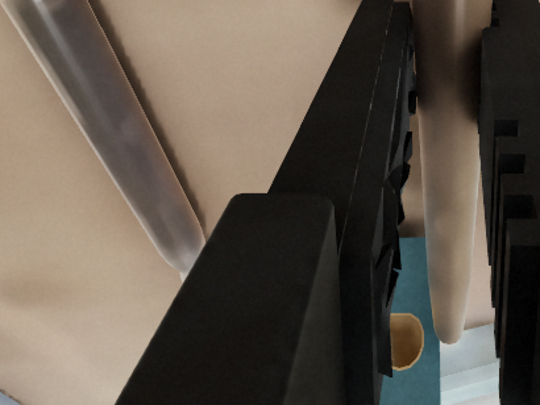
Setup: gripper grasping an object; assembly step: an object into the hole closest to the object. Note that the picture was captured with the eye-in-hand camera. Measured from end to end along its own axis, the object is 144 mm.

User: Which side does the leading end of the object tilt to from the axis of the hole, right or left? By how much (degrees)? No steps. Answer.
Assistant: 0 deg
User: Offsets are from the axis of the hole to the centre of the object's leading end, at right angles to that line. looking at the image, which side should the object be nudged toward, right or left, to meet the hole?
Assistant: left
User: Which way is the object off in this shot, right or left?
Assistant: It's off to the right.
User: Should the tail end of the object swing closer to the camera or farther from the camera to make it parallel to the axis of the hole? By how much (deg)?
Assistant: Closer, 5 deg
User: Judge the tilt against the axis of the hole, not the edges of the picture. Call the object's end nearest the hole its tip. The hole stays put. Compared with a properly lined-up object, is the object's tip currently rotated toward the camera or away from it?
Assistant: The tip is rotated 5° toward the camera.
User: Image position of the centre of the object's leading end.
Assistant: (448, 329)
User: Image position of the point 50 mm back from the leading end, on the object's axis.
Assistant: (449, 172)
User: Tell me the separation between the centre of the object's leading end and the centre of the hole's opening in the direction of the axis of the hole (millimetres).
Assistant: 4.0 mm
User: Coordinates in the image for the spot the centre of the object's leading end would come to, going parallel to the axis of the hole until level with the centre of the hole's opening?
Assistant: (448, 337)
